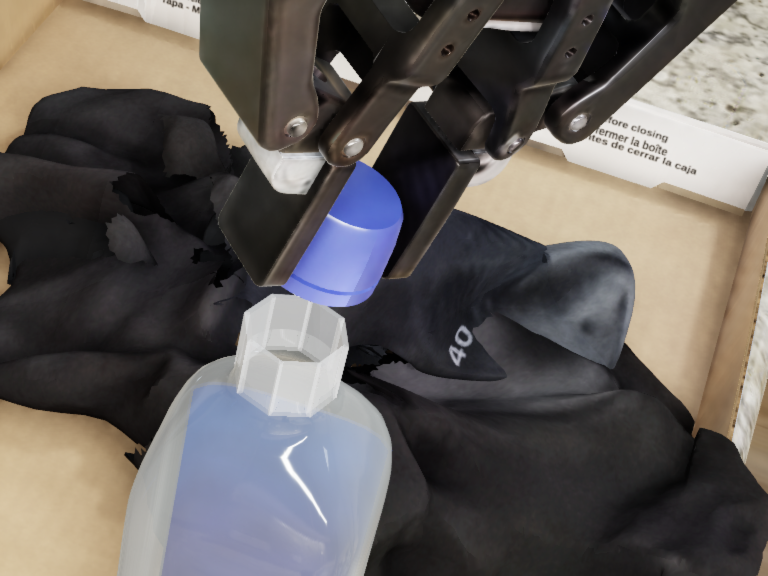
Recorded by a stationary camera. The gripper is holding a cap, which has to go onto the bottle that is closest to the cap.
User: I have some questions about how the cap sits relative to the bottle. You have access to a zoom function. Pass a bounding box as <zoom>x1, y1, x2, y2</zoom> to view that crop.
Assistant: <zoom>120, 130, 430, 440</zoom>
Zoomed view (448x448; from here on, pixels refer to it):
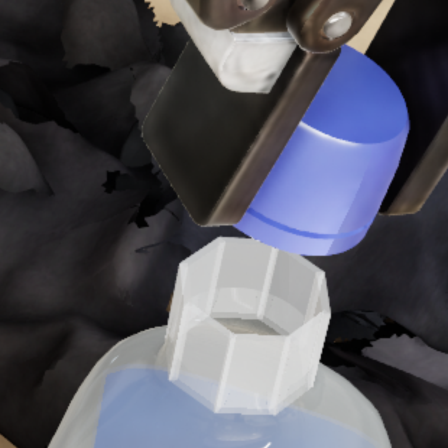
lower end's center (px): (276, 188)
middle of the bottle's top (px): (255, 288)
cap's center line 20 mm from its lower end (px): (329, 94)
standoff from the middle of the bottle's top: 25.1 mm
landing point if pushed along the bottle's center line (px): (250, 303)
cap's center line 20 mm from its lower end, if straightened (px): (298, 90)
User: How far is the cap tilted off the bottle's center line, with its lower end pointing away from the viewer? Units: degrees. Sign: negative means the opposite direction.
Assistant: -4
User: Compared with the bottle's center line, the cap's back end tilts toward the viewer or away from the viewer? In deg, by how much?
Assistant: away, 4°
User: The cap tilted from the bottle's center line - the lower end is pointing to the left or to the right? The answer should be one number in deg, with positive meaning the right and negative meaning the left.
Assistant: -13
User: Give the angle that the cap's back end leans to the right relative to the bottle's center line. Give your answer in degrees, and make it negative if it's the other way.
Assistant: +13
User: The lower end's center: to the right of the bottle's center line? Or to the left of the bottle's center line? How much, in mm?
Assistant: left, 0.2 mm
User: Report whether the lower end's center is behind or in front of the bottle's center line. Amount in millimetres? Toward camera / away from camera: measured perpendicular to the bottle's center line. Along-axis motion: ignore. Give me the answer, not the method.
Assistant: in front, 3.7 mm
